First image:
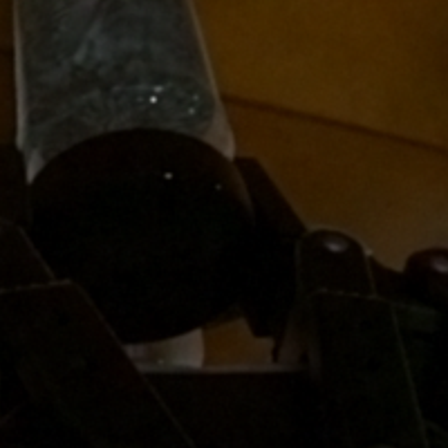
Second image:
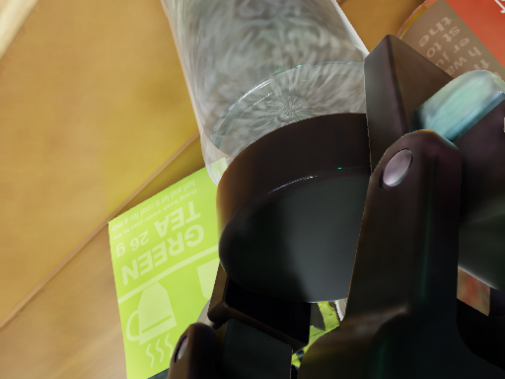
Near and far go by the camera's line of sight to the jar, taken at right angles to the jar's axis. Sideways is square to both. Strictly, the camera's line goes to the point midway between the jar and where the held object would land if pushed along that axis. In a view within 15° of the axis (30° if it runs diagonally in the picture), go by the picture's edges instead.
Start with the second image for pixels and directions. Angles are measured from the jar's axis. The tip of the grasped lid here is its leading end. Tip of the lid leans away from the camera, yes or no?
Yes

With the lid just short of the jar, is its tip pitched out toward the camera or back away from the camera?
Back away from the camera

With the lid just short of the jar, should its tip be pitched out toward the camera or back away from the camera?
Out toward the camera

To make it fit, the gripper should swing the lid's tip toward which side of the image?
Left

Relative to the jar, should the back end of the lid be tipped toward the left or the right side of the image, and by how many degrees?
Toward the right side, 8 degrees
